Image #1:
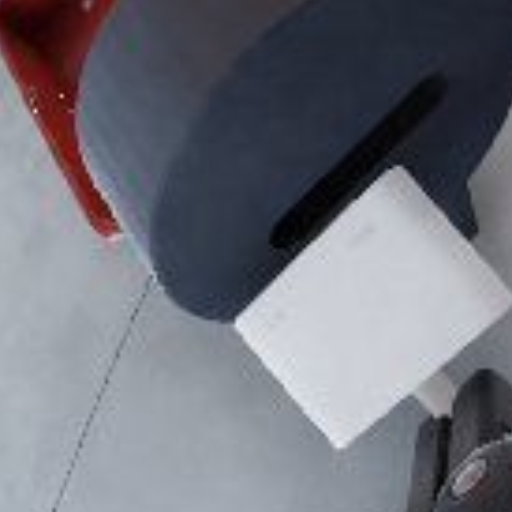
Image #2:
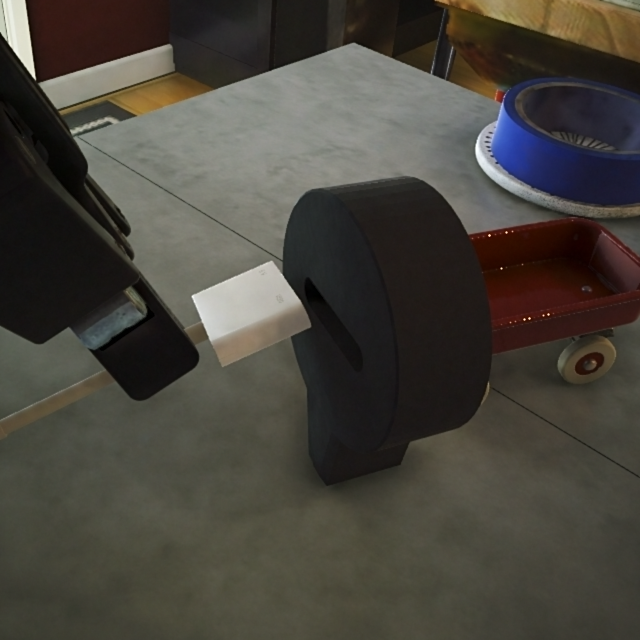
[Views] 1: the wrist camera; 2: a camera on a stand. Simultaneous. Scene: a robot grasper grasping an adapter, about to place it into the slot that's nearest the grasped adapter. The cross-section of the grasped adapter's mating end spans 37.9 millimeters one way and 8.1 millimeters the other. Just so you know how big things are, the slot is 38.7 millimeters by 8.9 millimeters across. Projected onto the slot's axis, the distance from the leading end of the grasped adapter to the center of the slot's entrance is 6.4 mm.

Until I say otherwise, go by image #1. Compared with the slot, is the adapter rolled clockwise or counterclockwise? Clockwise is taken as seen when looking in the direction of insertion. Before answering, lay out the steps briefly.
Across its leading end, its midline runs from [238, 322] to [397, 166]
Matched to the slot, that would run from [227, 327] to [404, 167]
So it's rolled about 14° counterclockwise
=> counterclockwise

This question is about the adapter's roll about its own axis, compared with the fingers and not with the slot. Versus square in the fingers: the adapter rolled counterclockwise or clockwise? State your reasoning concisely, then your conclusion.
Across its leading end, its midline runs from [238, 322] to [397, 166]
Square in the fingers, that would run from [233, 325] to [401, 166]
So it's rolled about 6° counterclockwise
=> counterclockwise

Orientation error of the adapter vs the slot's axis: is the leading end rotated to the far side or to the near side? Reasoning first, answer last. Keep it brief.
If it were straight, the adapter would be seen about 62° from end-on
It's seen about 81° from end-on
Its tail end leans 81 - 62 = 19° to the far side, so its leading end points to the near side
=> near side

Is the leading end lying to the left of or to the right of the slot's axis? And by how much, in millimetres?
left, 14.5 mm
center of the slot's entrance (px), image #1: [360, 161]
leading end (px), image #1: [313, 248]
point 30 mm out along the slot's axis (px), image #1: [484, 293]
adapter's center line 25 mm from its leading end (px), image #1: [419, 373]
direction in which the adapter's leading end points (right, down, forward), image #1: [-0.66, -0.75, 0.07]
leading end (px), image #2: [290, 291]
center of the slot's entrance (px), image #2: [331, 322]
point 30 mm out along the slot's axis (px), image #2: [227, 345]
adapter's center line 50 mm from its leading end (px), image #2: [125, 365]
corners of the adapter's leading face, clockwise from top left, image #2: [270, 257], [304, 306], [314, 331], [279, 279]
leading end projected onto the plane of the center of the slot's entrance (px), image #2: [311, 287]
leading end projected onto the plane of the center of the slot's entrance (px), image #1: [290, 221]

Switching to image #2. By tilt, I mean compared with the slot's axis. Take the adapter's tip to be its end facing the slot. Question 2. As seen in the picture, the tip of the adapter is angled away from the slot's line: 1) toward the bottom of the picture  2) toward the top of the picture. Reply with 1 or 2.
2
